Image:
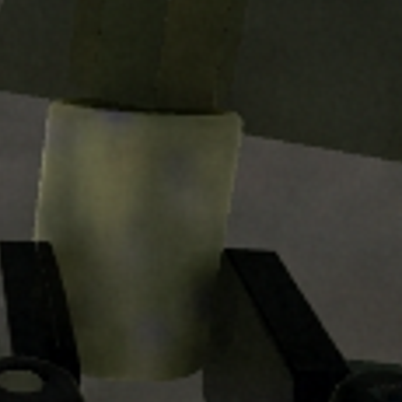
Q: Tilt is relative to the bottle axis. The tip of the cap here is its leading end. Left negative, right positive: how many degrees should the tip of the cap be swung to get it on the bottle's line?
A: 2°
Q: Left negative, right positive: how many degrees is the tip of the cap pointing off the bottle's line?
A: -2°
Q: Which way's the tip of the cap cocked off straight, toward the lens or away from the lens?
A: Away
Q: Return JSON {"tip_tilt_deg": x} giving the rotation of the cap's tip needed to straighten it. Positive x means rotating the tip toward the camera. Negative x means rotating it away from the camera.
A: {"tip_tilt_deg": 11}
